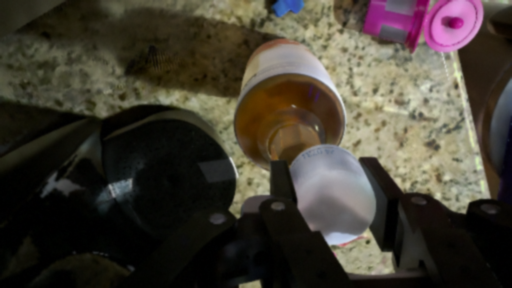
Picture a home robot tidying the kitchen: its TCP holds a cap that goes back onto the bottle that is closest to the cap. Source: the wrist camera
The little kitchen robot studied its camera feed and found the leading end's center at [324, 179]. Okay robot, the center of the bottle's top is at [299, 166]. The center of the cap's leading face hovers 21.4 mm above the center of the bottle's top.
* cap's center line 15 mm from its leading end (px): [329, 197]
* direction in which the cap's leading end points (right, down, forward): [0.04, -0.36, 0.93]
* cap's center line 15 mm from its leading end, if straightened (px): [330, 198]
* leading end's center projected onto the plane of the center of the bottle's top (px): [318, 158]

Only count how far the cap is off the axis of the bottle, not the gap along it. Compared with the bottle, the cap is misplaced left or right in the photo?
Right

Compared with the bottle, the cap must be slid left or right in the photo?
Left

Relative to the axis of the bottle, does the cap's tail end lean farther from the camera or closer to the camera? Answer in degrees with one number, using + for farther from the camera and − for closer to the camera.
-1

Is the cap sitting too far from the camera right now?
No

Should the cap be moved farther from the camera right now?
Yes
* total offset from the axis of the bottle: 9.3 mm
